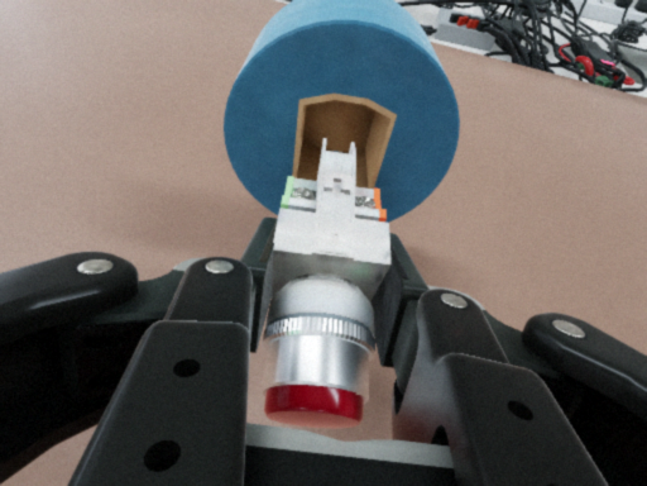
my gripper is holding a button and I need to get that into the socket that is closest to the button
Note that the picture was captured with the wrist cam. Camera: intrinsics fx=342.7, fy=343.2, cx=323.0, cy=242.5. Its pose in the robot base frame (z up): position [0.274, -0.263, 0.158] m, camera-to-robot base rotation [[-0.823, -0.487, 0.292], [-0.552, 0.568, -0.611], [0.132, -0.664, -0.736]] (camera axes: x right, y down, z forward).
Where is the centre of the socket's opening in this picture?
[339, 152]

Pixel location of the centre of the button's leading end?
[331, 175]

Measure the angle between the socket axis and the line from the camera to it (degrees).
32.9°

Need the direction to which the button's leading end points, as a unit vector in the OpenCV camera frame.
[0.07, -0.81, 0.59]

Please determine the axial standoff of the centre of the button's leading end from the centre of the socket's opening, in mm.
16.5 mm

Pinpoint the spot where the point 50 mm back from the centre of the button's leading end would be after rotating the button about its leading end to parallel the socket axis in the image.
[327, 286]

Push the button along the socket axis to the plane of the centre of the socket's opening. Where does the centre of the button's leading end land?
[332, 150]

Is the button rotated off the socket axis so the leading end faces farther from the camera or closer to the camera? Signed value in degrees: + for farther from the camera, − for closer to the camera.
-6.4

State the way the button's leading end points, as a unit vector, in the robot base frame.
[0.51, -0.85, 0.11]

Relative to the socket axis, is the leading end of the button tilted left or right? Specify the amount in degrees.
right, 1.6°

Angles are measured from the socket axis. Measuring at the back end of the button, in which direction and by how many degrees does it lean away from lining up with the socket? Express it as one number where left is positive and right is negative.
+1.6°

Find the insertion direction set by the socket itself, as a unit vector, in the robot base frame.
[0.52, -0.85, 0.00]

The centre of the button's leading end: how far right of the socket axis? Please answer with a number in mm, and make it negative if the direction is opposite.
-2.7

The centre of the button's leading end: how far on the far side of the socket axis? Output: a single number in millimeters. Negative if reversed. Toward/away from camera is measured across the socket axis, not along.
-0.9
